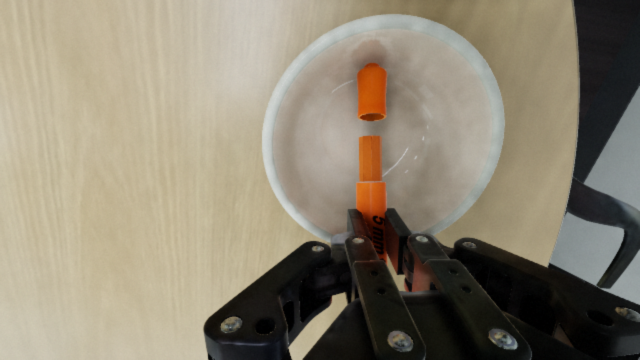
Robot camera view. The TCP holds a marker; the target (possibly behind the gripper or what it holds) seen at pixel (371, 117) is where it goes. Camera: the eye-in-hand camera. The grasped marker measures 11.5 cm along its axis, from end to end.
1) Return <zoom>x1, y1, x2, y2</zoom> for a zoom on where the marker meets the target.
<zoom>300, 90, 440, 230</zoom>
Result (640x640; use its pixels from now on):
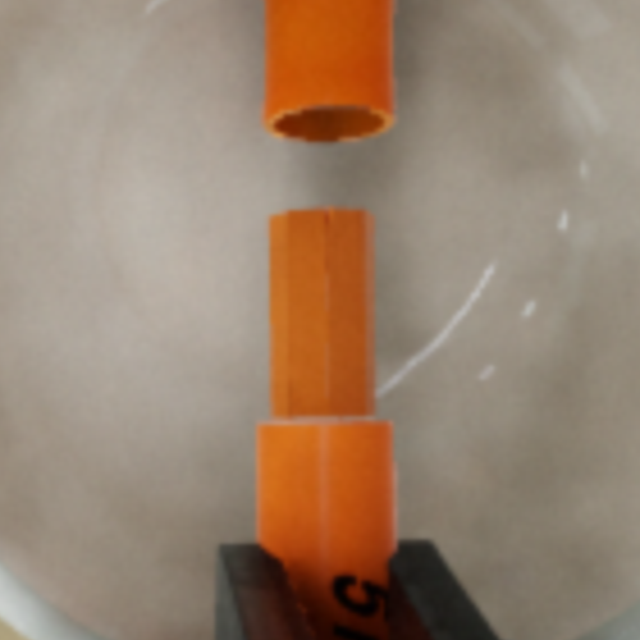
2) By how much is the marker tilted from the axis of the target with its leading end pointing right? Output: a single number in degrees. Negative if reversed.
-0.9
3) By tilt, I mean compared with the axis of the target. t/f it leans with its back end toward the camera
false
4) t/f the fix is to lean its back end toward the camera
true
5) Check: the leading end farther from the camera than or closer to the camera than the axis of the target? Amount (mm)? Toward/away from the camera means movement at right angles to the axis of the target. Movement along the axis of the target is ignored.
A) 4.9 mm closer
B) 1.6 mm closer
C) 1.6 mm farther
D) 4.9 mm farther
A
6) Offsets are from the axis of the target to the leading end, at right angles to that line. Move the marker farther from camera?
Yes
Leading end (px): (320, 215)
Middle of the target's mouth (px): (328, 124)
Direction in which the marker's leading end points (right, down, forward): [-0.02, -1.00, -0.01]
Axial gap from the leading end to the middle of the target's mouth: 13.5 mm
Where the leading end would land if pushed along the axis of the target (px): (321, 113)
